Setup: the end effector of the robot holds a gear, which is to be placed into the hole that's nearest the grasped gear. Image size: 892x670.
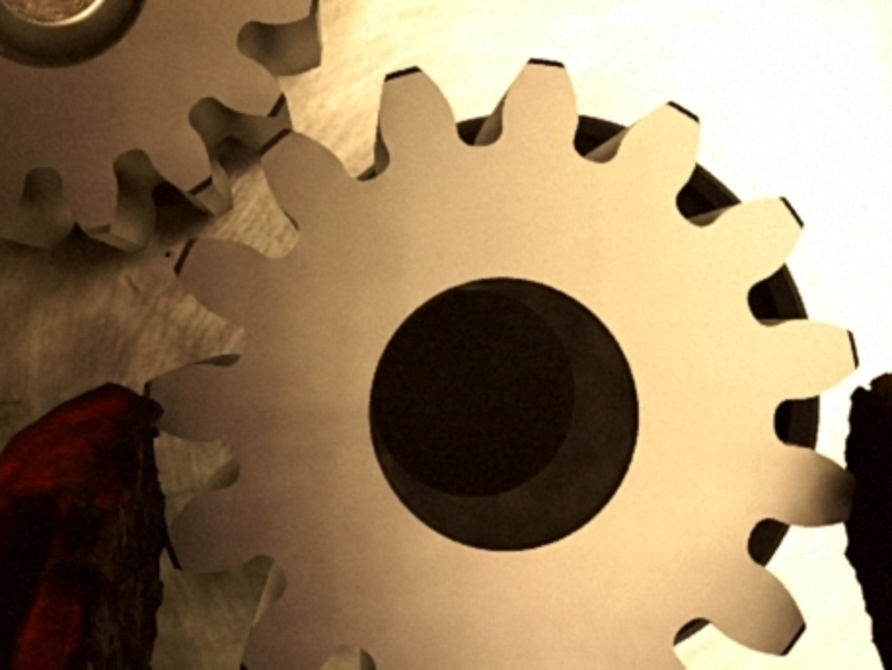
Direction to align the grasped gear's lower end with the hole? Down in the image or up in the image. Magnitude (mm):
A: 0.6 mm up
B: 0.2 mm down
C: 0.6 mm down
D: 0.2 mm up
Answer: C
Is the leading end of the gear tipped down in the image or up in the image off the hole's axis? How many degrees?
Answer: 1° up
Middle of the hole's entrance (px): (541, 387)
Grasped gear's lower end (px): (472, 392)
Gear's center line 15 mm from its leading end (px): (489, 403)
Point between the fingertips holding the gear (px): (496, 479)
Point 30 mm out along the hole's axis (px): (592, 401)
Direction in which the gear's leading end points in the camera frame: [0.01, 0.13, 0.99]
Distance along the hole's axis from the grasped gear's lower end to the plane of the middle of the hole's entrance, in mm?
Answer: Can't tell exactly from nearly end-on: roughly 19 to 35 mm. A side view would help.
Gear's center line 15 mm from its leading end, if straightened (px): (490, 400)
